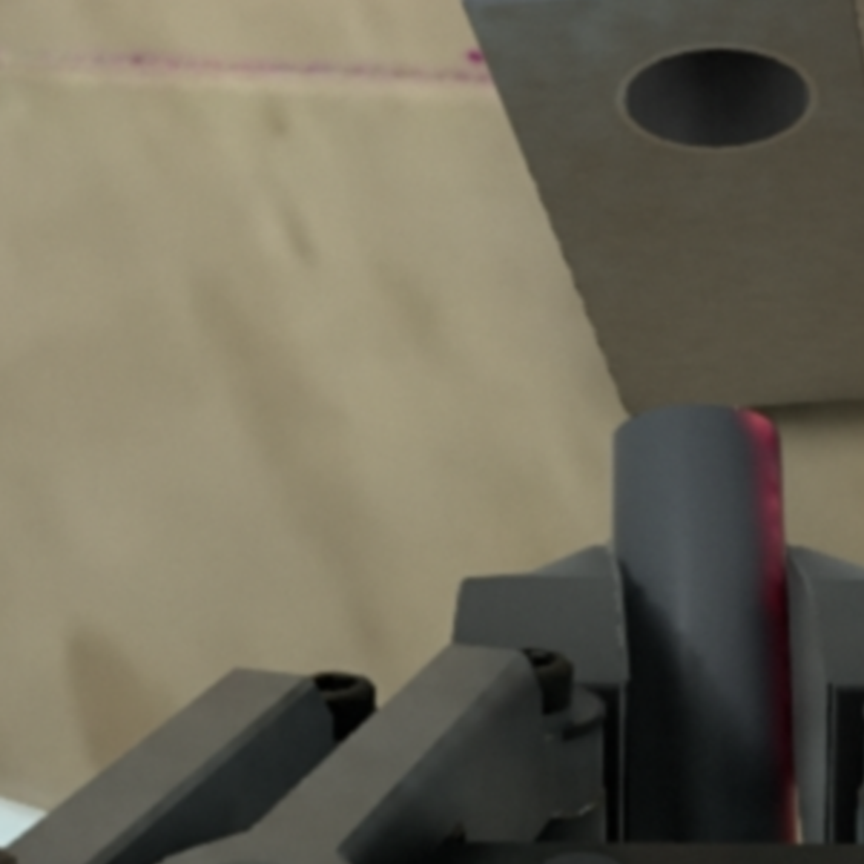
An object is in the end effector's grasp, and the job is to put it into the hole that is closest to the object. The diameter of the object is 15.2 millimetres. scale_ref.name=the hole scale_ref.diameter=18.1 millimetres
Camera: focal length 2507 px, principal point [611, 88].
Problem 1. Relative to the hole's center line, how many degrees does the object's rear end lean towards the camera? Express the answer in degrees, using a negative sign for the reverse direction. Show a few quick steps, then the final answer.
Leading end at [695, 442]
30 mm back along its center line: [703, 770]
If it were straight, that would be at [700, 771]
The difference has a component of 1.7 px towards the camera
At about 3.7 px/mm, that's 1.7 / 3.7 = 0.5 mm
Its rear end leans asin(0.5 / 30) = 1° that way, so its leading end points away from the camera
Answer: 1

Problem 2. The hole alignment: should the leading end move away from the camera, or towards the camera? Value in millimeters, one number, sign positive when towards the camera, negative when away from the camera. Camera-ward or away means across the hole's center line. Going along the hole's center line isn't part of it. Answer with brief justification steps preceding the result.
Leading end at [695, 442], hole at [716, 99]
Gap along the axis ≈ 36.4 mm
Pushed straight in, it lands at [690, 100]
Its miss has a component of 0.0 px away from the camera
Scale that way ≈ 5.47 px/mm
Offset = 0.0 / 5.47 = 0.0 mm
Answer: 0.0

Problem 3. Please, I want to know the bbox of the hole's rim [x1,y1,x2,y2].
[624, 48, 809, 147]

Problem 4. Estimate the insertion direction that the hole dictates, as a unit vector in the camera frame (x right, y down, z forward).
[0.01, -0.84, 0.54]

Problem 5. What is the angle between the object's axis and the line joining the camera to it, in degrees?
65°
